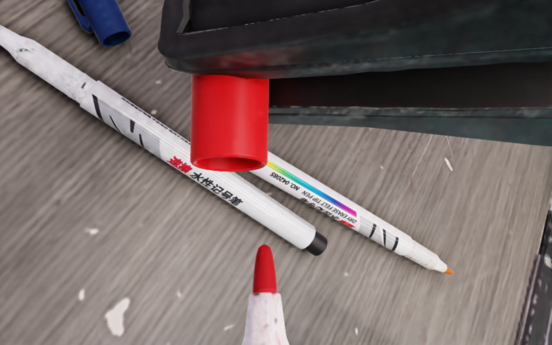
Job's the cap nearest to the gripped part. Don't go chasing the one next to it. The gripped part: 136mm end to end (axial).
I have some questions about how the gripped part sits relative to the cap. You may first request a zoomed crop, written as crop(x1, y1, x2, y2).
crop(160, 75, 430, 345)
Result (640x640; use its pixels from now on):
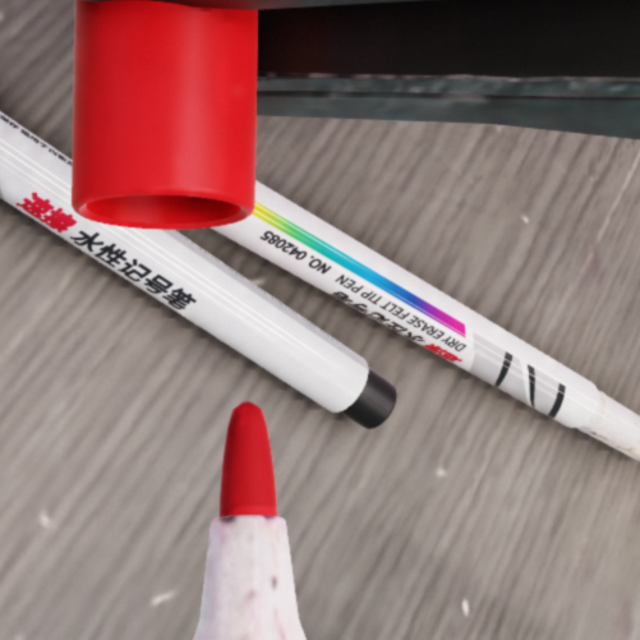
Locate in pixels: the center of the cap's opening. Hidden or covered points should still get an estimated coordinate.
[163, 213]
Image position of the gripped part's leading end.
[247, 402]
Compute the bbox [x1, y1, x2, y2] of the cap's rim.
[86, 196, 240, 227]
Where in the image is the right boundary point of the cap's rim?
[240, 213]
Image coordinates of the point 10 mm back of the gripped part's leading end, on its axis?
[248, 571]
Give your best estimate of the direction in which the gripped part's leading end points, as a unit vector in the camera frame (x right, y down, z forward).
[-0.02, -0.92, 0.40]
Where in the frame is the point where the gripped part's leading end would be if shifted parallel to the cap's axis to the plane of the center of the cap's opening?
[247, 230]
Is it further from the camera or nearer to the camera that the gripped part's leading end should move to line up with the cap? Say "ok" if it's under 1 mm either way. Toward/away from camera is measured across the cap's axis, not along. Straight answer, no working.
nearer
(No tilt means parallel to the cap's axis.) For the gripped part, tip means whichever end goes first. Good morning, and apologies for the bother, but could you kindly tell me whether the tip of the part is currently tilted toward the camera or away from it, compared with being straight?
Away
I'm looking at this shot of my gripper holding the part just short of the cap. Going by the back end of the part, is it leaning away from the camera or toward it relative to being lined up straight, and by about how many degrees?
Toward the camera, 12.6°
